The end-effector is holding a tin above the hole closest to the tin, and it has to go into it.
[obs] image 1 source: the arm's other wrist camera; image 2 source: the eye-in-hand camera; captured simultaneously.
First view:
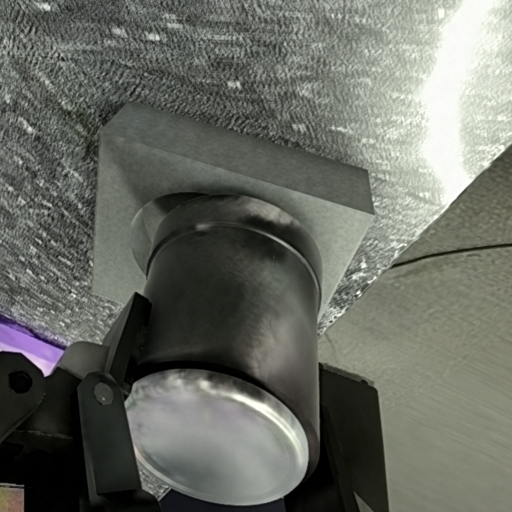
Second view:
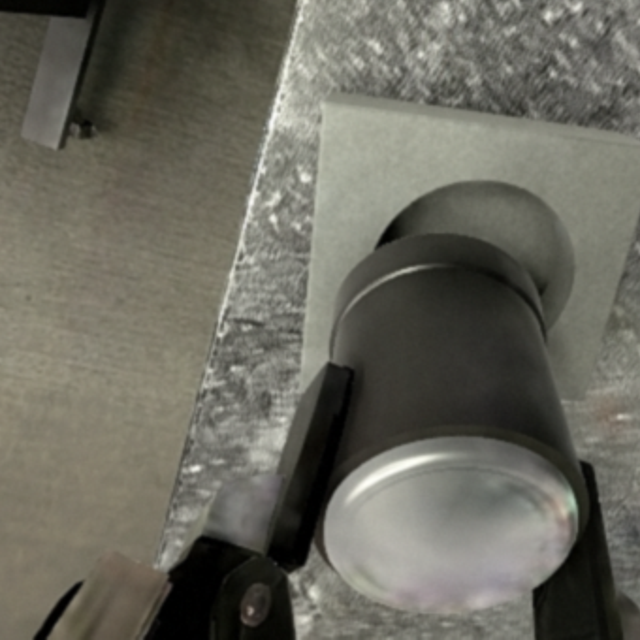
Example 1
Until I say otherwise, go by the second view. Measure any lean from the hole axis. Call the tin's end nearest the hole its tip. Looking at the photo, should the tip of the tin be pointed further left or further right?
It should be pointed further left.
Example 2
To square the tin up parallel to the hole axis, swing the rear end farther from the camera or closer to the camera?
Closer
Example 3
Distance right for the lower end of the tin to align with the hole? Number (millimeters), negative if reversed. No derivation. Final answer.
17.6
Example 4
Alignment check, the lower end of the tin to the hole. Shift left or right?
Right
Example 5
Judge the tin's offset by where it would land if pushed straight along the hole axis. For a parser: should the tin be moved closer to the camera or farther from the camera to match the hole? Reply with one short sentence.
It should be moved closer to the camera.
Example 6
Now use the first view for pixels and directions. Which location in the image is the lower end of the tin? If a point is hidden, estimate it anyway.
(234, 264)
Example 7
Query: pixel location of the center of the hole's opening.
(205, 258)
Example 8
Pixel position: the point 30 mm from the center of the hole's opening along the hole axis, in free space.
(188, 311)
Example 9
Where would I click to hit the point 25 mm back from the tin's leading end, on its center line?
(226, 311)
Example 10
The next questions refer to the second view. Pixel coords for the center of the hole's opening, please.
(473, 280)
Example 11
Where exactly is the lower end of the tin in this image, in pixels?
(437, 324)
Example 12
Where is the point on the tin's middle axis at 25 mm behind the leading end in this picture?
(441, 377)
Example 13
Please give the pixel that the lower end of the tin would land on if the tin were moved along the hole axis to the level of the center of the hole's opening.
(433, 308)
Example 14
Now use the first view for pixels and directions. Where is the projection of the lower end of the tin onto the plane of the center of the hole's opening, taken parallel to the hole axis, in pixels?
(238, 248)
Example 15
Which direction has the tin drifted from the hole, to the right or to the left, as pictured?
It has drifted to the right.
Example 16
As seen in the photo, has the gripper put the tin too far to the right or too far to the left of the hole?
It has put it too far to the right.
